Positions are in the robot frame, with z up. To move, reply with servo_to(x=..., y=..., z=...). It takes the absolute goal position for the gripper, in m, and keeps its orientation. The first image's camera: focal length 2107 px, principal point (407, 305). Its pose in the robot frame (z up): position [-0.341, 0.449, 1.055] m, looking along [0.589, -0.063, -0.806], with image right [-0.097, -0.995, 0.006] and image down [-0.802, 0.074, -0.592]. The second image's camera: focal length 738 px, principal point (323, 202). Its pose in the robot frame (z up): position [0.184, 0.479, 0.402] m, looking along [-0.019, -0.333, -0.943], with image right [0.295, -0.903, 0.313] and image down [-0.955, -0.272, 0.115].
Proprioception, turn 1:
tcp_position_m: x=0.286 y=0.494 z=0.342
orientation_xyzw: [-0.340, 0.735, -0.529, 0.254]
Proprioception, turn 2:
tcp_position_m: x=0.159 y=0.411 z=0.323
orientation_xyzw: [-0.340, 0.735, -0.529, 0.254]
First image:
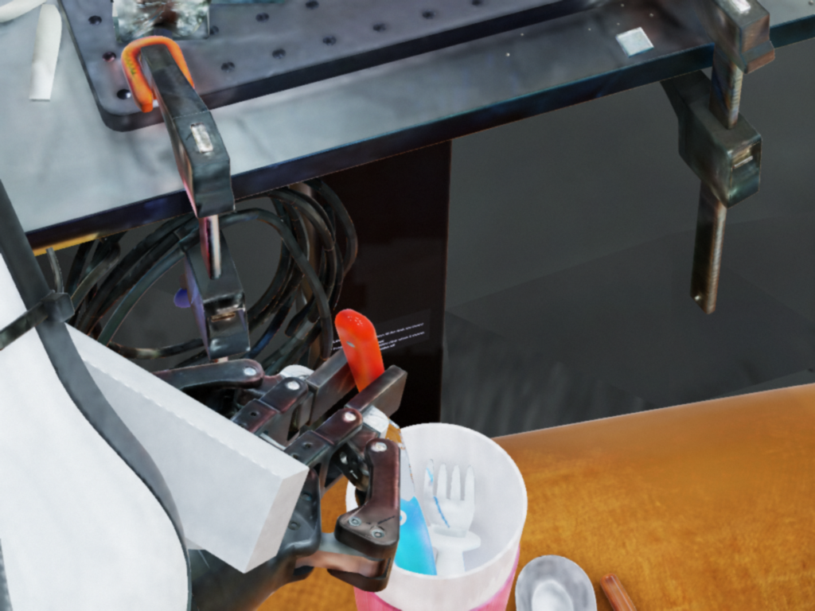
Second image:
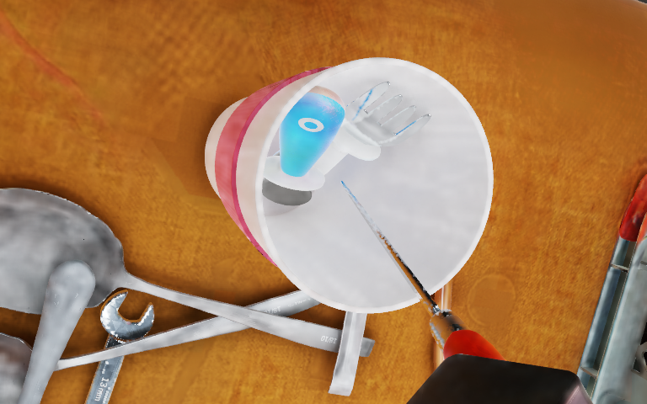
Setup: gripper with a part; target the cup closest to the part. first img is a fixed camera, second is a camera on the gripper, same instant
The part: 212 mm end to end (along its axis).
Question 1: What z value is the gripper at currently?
0.323 m
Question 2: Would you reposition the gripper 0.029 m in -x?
servo_to(x=0.130, y=0.411, z=0.323)
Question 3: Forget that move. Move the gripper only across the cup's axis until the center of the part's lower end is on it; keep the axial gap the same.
servo_to(x=0.162, y=0.395, z=0.323)
